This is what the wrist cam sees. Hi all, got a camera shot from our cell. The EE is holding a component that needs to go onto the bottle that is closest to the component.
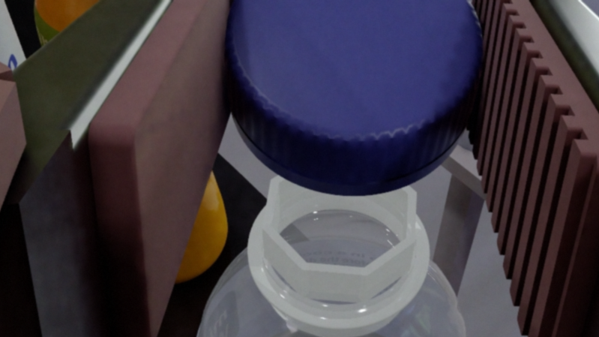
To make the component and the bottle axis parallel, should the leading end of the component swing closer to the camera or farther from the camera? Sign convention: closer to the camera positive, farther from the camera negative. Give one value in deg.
10
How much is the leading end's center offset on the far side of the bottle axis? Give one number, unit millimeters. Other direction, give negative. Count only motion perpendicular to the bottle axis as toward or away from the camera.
-3.3
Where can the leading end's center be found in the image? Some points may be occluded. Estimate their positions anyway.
[350, 90]
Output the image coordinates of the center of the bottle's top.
[341, 209]
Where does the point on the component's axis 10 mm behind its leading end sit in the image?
[354, 39]
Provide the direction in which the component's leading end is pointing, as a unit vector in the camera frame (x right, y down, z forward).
[-0.05, 0.46, 0.89]
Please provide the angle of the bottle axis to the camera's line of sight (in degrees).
38°
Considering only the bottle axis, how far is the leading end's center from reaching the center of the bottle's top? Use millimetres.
29.7 mm
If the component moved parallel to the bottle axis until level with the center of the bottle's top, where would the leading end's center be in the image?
[342, 226]
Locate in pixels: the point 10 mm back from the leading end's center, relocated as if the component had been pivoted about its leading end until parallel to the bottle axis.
[354, 29]
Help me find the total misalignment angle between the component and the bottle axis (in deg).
10°
